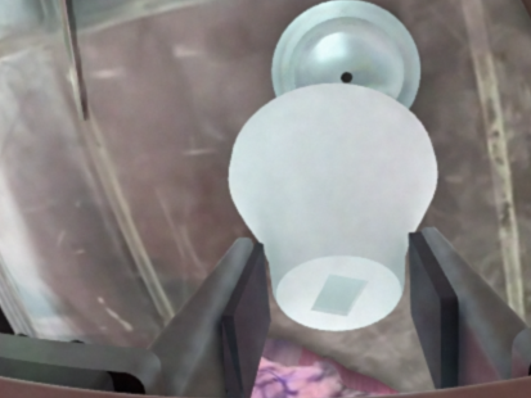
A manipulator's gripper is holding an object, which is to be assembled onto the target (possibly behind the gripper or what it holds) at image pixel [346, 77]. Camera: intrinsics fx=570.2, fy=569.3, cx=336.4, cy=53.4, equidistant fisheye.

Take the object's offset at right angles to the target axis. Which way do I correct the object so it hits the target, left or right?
right

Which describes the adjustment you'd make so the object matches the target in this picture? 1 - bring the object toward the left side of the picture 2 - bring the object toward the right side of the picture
2

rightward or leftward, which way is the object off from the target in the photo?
leftward

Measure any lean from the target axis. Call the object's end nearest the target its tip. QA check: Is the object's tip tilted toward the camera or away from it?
The tip is tilted 15° toward the camera.

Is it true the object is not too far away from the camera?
No
